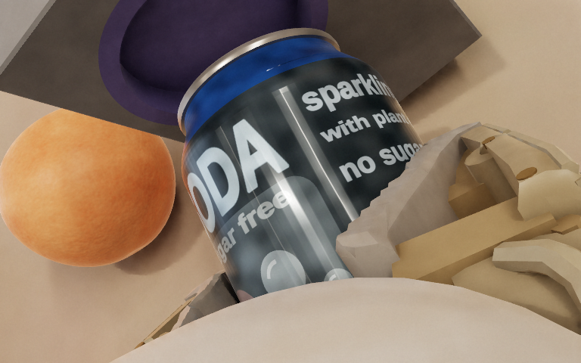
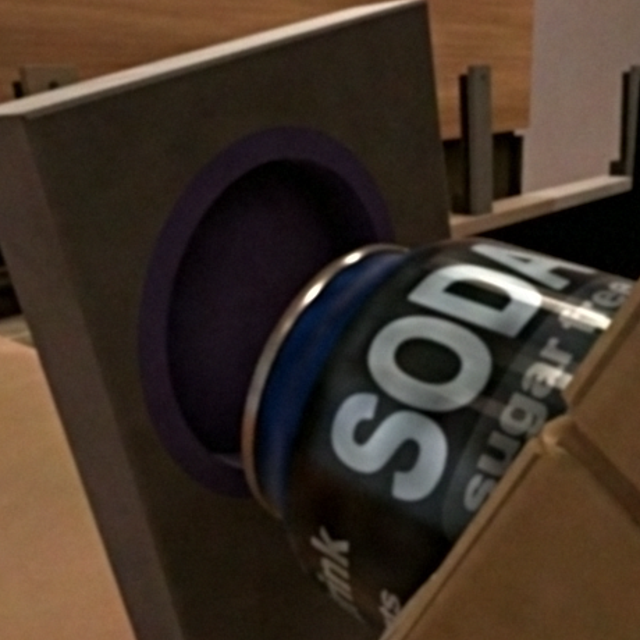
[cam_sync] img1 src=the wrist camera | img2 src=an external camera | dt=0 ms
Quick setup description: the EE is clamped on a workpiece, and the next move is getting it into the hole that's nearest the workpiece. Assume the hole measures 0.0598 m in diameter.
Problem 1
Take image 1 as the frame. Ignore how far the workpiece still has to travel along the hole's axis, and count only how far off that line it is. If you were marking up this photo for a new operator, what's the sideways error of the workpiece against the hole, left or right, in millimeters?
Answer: Right, 5.2 mm
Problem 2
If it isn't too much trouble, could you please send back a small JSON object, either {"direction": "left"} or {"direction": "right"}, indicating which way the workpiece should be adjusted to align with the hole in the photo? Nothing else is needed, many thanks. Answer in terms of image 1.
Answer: {"direction": "left"}
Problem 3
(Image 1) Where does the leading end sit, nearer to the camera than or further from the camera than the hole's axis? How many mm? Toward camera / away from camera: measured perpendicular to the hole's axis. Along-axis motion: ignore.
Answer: 10.8 mm further
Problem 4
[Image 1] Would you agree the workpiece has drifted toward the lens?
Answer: No
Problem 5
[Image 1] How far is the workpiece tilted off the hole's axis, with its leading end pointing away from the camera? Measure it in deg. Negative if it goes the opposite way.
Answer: -9.2
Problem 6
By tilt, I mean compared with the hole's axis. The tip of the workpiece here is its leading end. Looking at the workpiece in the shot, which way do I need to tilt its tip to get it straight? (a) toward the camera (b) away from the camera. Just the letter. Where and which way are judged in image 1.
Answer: b
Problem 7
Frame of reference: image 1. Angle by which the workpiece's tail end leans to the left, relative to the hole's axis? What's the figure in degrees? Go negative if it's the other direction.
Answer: -1.7
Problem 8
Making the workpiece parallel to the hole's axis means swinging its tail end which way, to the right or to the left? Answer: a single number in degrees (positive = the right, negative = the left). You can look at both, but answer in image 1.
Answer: -1.7
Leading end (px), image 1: (259, 88)
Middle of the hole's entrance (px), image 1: (220, 48)
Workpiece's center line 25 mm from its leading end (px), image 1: (295, 155)
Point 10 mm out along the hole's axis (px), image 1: (232, 71)
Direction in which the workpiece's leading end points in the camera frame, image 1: [-0.44, -0.85, 0.30]
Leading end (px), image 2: (346, 384)
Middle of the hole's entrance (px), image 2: (289, 316)
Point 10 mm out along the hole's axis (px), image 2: (329, 325)
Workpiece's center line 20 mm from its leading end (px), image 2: (436, 428)
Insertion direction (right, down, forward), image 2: [-0.70, -0.15, 0.70]
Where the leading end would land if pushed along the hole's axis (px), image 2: (299, 371)
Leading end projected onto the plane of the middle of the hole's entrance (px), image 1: (246, 61)
